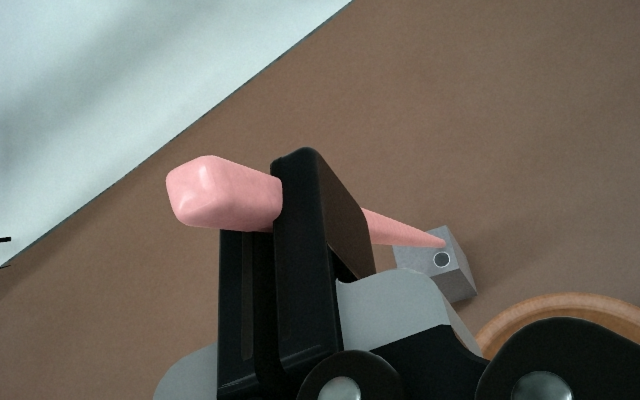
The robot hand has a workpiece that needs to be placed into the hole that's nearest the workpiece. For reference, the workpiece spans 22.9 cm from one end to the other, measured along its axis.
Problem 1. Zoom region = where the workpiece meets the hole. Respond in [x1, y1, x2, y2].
[390, 200, 490, 300]
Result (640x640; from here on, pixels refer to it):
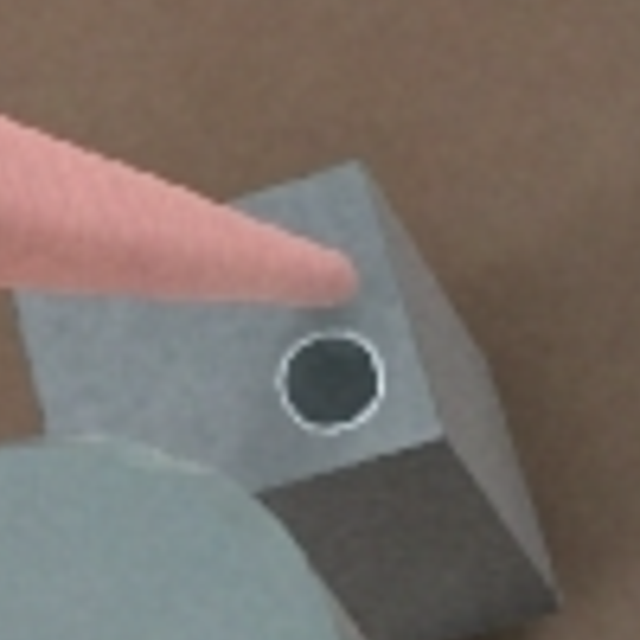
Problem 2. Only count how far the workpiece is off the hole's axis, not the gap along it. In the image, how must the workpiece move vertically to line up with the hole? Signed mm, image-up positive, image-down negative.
-7.1 mm
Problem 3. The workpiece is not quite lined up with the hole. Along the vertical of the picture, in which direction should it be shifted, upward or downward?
Downward
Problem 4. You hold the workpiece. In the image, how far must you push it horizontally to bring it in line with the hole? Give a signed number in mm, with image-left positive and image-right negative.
+1.6 mm
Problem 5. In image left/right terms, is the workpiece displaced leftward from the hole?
No
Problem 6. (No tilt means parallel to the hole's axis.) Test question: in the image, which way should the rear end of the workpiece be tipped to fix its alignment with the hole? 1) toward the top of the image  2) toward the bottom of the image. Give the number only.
1
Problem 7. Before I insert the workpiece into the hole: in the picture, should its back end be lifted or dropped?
Lifted
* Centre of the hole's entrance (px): [330, 381]
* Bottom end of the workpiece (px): [334, 280]
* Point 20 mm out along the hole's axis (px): [273, 305]
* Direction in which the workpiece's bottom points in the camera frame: [0.33, 0.10, 0.94]
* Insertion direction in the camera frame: [0.39, 0.37, 0.84]
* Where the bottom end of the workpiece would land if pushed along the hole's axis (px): [342, 291]
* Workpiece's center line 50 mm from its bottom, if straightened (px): [176, 52]
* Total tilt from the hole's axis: 17°
